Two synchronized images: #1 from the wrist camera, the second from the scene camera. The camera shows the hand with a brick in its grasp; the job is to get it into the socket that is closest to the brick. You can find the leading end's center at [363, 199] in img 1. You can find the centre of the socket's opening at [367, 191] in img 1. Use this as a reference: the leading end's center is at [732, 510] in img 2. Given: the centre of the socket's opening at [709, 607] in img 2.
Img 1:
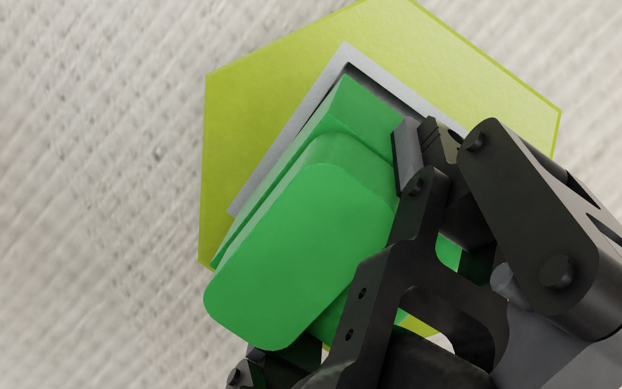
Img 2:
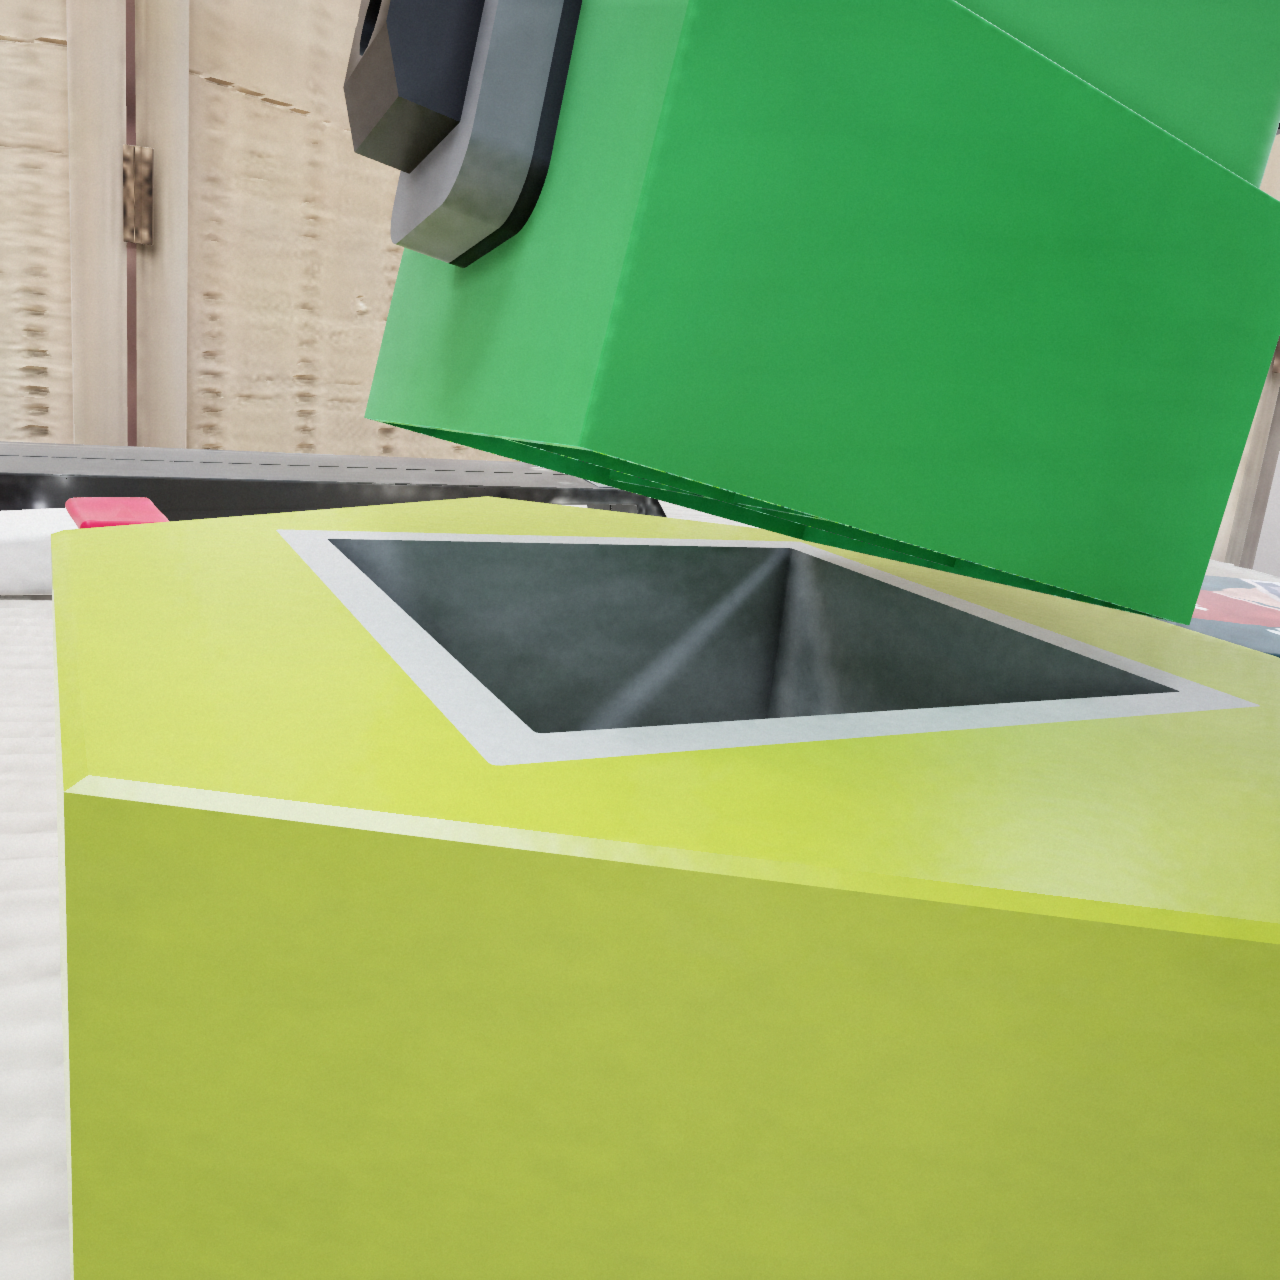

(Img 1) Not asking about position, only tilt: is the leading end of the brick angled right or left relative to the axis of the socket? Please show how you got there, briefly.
Leading end at [363, 199]
50 mm back along its center line: [346, 284]
If it were straight, that would be at [357, 250]
The difference has a component of 10.7 px left
At about 3.76 px/mm, that's 10.7 / 3.76 = 2.8 mm
Its back end leans asin(2.8 / 50) = 3° that way, so its leading end points right
Answer: right

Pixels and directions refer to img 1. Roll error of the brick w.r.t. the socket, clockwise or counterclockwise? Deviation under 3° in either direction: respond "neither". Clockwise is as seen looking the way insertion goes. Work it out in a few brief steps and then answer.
Across its leading end, its midline runs from [289, 145] to [435, 251]
Matched to the socket, that would run from [287, 147] to [437, 249]
So it's rolled about 2° clockwise
Answer: neither

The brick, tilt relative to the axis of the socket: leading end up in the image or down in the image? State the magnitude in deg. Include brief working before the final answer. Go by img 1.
Leading end at [363, 199]
50 mm back along its center line: [346, 284]
If it were straight, that would be at [357, 250]
The difference has a component of 36.0 px down in the image
At about 3.51 px/mm, that's 36.0 / 3.51 = 10.3 mm
Its back end leans asin(10.3 / 50) = 12° that way, so its leading end points up in the image
Answer: up, 12°

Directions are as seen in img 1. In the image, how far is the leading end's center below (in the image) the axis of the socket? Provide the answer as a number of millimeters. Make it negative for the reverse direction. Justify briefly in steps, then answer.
Leading end at [363, 199], socket at [367, 191]
Gap along the axis ≈ 10.4 mm
Pushed straight in, it lands at [364, 191]
Its miss has a component of 0.5 px down in the image
Scale that way ≈ 2.72 px/mm
Offset = 0.5 / 2.72 = 0.2 mm
Answer: 0.2

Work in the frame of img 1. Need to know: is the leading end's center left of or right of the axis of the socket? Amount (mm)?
left, 1.1 mm

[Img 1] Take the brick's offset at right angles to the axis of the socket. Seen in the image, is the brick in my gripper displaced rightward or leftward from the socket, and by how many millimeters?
Leftward, 1.1 mm

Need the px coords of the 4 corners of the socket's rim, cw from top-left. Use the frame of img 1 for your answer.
[347, 60], [500, 172], [386, 309], [243, 208]

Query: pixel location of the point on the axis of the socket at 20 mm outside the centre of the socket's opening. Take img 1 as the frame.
[366, 207]

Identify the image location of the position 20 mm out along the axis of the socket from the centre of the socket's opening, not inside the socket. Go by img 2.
[734, 413]

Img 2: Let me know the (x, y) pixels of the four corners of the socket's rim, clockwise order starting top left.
[325, 538], [790, 547], [1183, 692], [535, 733]

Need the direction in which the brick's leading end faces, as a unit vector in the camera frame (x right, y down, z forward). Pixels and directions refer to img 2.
[-0.25, 0.96, 0.09]

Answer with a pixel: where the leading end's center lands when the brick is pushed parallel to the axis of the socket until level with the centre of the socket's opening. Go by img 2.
[719, 609]

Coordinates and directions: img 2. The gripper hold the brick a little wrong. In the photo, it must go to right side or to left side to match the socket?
Left side
